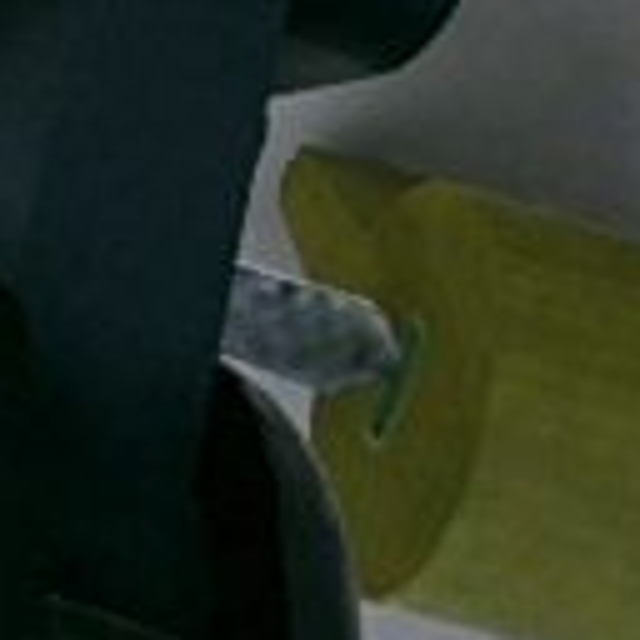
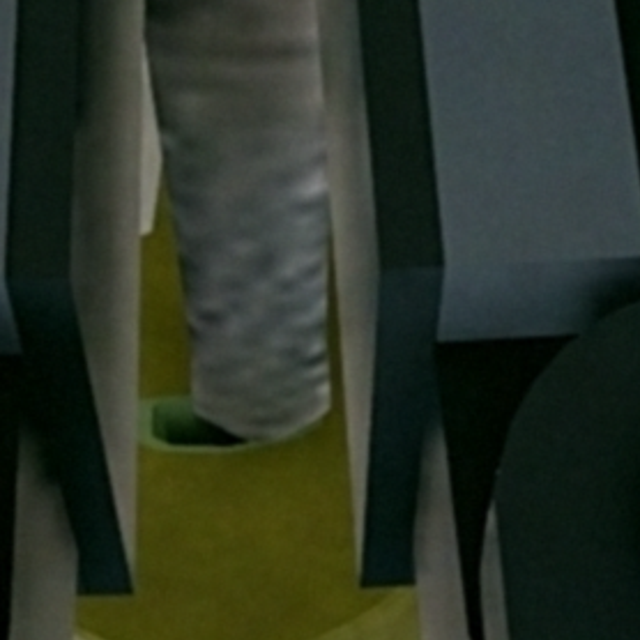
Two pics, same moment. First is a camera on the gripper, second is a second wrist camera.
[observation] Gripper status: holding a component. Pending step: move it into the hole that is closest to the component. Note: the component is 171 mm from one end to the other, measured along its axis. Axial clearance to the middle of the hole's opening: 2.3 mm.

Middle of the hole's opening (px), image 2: (227, 421)
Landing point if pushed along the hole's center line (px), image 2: (268, 446)
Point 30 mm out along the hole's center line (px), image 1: (98, 301)
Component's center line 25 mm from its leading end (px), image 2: (255, 293)
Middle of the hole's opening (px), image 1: (395, 384)
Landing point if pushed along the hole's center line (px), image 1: (414, 370)

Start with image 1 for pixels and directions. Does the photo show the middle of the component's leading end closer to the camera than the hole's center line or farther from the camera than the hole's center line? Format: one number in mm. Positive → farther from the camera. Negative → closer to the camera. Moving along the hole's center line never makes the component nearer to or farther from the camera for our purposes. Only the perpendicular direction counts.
-3.5

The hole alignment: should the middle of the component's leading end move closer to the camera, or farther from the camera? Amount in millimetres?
3.5 mm farther
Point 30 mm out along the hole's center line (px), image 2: (144, 178)
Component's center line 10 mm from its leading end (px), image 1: (305, 335)

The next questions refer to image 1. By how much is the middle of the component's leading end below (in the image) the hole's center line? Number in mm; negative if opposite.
-1.7

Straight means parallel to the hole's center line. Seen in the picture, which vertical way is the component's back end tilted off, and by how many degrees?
Up, 2.4°
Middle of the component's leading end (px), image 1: (392, 364)
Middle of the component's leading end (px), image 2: (263, 430)
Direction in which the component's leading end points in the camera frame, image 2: [0.01, 0.36, 0.93]

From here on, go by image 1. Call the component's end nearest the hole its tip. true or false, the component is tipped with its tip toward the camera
false

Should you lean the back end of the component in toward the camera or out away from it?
away

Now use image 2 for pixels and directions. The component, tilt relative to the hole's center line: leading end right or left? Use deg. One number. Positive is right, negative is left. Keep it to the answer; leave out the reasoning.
-4.8

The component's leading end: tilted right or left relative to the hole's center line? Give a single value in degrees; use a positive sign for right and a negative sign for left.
-4.8
